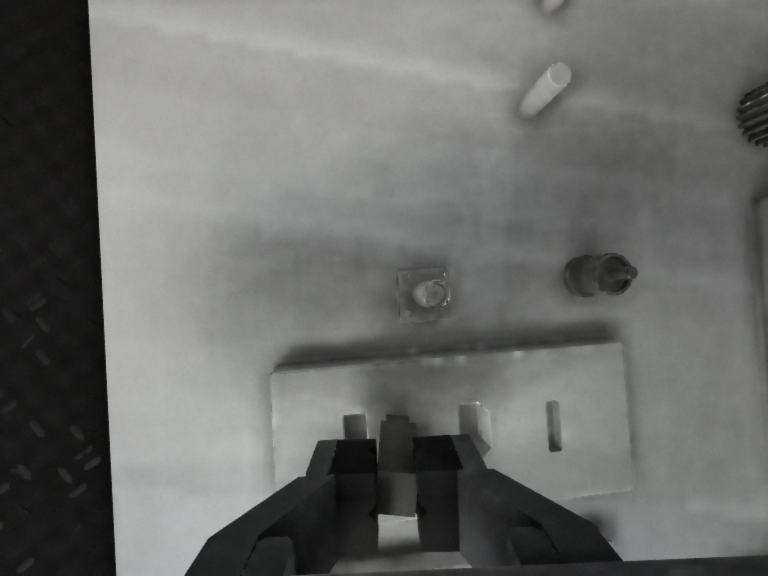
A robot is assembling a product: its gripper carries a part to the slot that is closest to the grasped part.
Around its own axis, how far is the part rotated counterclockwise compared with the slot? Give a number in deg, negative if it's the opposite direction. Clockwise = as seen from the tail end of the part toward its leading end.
-8
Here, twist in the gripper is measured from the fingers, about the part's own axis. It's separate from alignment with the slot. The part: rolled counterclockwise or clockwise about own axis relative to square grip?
Clockwise
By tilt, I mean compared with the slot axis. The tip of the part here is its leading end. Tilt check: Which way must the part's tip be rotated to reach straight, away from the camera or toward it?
The tip must be rotated 2° toward the camera.
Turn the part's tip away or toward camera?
toward
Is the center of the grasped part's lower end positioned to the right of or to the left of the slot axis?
Right
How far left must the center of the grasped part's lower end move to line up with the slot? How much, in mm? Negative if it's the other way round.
12
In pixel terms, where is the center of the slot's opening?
[356, 446]
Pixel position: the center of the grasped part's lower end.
[395, 445]
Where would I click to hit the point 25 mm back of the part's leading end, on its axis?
[396, 492]
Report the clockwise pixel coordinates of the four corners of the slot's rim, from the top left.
[342, 415], [367, 413], [370, 476], [346, 479]
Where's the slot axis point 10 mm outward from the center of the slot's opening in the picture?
[357, 462]
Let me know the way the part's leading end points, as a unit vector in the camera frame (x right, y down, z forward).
[0.02, 0.04, 1.00]
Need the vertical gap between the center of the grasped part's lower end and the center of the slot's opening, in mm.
2 mm
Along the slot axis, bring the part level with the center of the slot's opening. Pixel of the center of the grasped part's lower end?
[394, 442]
